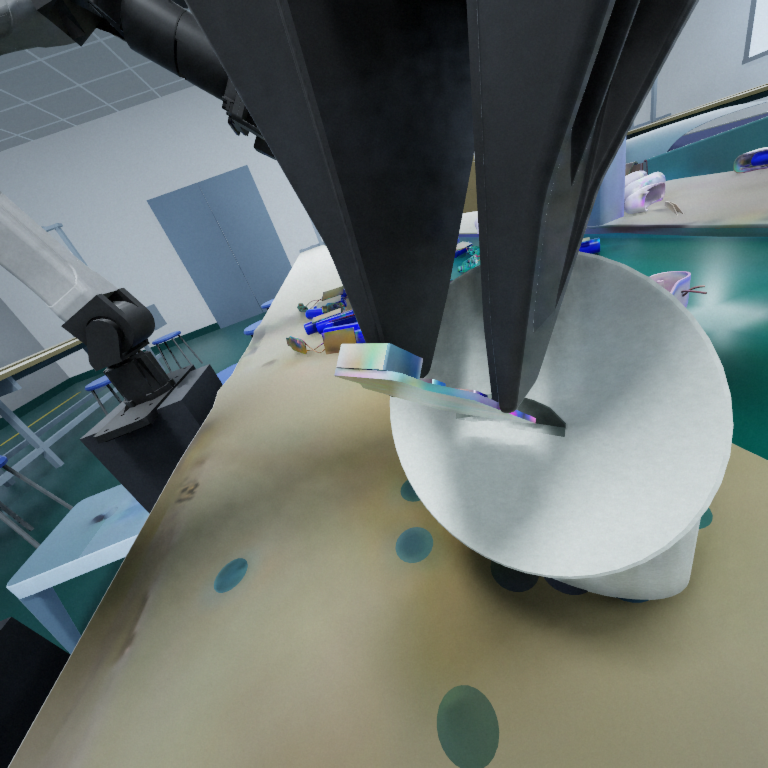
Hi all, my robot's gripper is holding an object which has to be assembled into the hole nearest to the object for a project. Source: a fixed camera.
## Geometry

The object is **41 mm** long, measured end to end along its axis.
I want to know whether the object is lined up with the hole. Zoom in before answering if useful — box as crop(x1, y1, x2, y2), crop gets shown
crop(300, 230, 660, 590)
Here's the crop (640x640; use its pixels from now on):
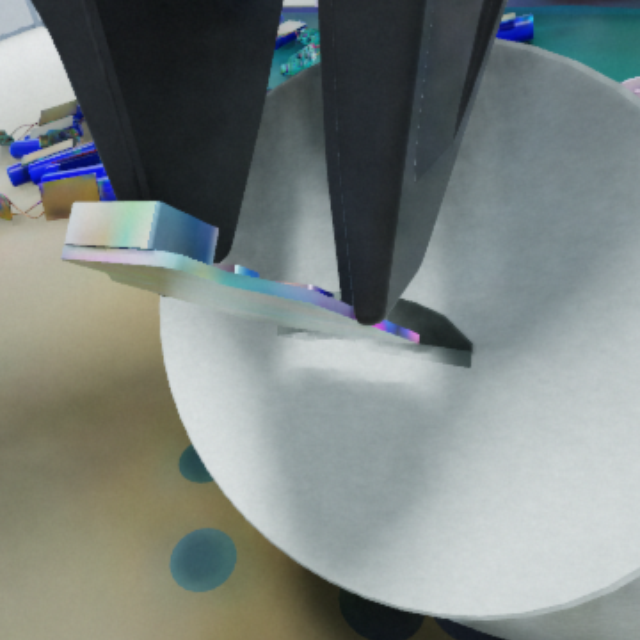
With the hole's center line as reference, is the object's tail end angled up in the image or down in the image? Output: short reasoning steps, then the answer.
Leading end at x=338, y=326
30 mm back along its center line: x=192, y=277
If it were straight, that would be at x=180, y=349
The difference has a component of 69.1 px up in the image
At about 12.02 px/mm, that's 69.1 / 12.02 = 5.7 mm
Its tail end leans asin(5.7 / 30) = 11° that way, so its leading end points down in the image
So: Up
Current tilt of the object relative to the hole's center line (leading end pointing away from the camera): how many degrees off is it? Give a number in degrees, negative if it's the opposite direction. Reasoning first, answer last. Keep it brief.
Leading end at x=338, y=326
30 mm back along its center line: x=192, y=277
If it were straight, that would be at x=180, y=349
The difference has a component of 18.3 px closer to the camera
At about 9.36 px/mm, that's 18.3 / 9.36 = 2.0 mm
Its tail end leans asin(2.0 / 30) = 4° that way, so its leading end points farther from the camera
So: 4
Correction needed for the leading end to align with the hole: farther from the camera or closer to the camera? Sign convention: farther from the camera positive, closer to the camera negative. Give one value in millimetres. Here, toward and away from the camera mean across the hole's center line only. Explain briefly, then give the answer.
Leading end at x=338, y=326, hole at x=365, y=321
Gap along the axis ≈ 7.2 mm
Pushed straight in, it lands at x=362, y=323
Its miss has a component of 3.1 px farther from the camera
Scale that way ≈ 7.51 px/mm
Offset = 3.1 / 7.51 = 0.4 mm
So: -0.4
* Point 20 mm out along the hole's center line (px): x=287, y=332
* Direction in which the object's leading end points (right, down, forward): [0.64, 0.20, 0.74]
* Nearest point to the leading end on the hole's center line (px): x=341, y=325
